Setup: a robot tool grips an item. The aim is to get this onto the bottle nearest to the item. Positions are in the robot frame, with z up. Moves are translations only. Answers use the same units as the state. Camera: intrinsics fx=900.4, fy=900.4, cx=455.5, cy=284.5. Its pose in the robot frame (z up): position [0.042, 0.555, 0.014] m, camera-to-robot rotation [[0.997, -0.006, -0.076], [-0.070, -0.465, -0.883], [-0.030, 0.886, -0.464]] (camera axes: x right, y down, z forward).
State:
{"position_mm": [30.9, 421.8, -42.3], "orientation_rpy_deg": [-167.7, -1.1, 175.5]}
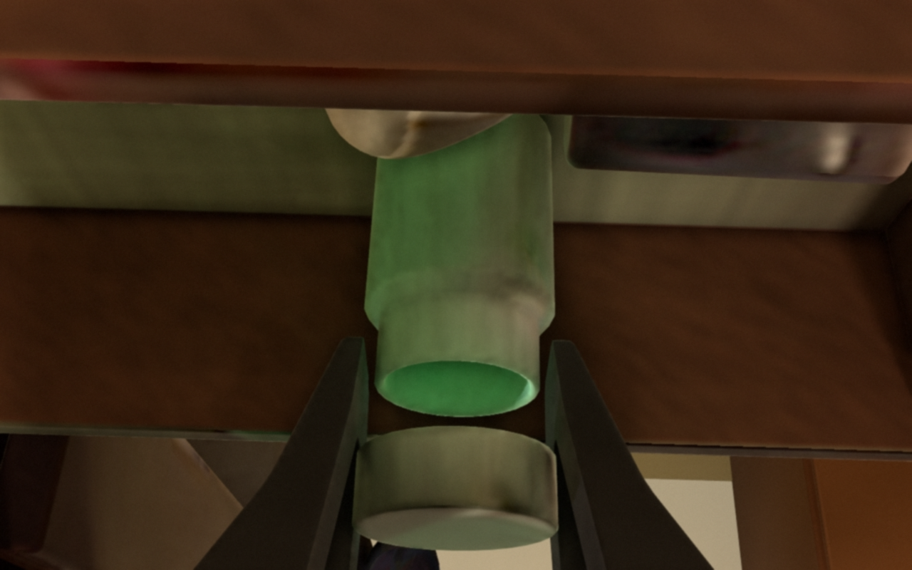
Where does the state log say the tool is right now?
[30.9, 421.8, -42.3]
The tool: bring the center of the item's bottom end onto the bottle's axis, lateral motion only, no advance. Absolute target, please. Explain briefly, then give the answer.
Now at [30.9, 421.8, -42.3]
Move by [0.0, 2.9, 0.0]
x: 30.9 + 0.0 = 30.9
y: 421.8 + 2.9 = 424.7
z: -42.3 + 0.0 = -42.3
=> [30.9, 424.7, -42.3]
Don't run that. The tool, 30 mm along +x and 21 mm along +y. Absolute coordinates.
[60.9, 442.8, -42.3]
